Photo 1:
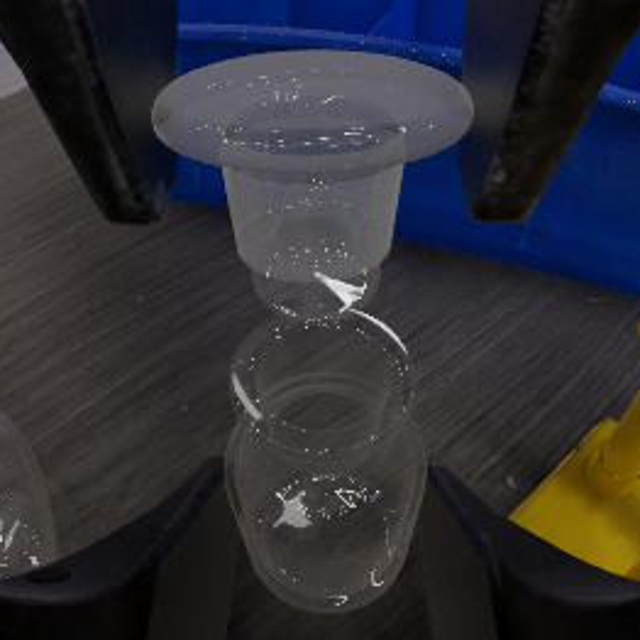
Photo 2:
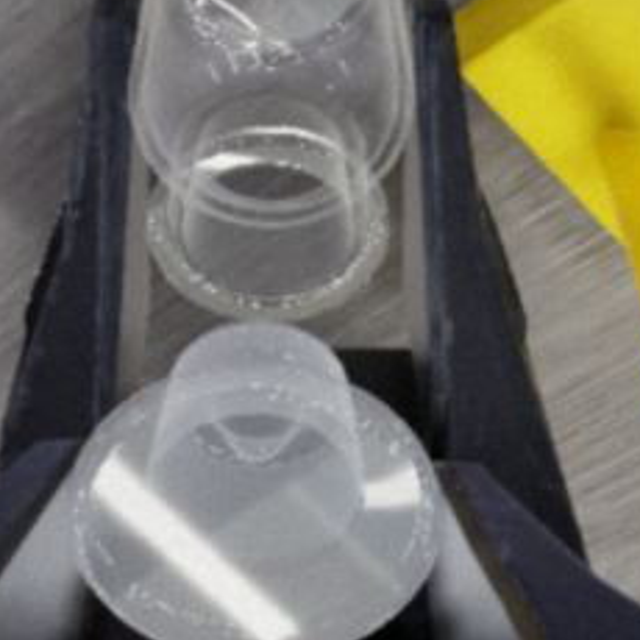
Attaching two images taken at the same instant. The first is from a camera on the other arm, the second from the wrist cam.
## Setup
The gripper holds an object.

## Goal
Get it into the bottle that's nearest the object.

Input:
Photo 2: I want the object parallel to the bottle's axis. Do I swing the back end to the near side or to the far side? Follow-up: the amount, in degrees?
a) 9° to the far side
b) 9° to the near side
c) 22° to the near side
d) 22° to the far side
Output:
a
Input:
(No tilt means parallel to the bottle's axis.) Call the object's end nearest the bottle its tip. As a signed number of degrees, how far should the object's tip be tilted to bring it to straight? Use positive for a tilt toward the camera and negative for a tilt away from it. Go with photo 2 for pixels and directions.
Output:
+9°
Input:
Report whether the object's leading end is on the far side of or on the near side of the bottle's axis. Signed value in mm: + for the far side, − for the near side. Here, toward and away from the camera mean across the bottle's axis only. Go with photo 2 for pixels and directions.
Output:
0
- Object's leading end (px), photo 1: (313, 239)
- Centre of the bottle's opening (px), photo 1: (322, 371)
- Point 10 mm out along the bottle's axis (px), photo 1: (321, 333)
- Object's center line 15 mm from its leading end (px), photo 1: (312, 138)
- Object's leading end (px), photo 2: (258, 395)
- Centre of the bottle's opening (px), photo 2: (267, 237)
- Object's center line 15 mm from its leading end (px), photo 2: (255, 483)
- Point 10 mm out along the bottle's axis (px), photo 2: (266, 287)
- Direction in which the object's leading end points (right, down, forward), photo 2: [0.01, -0.43, 0.90]
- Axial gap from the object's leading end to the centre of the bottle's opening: 29 mm
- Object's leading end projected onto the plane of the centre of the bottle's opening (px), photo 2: (262, 234)
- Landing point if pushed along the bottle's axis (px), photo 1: (318, 369)
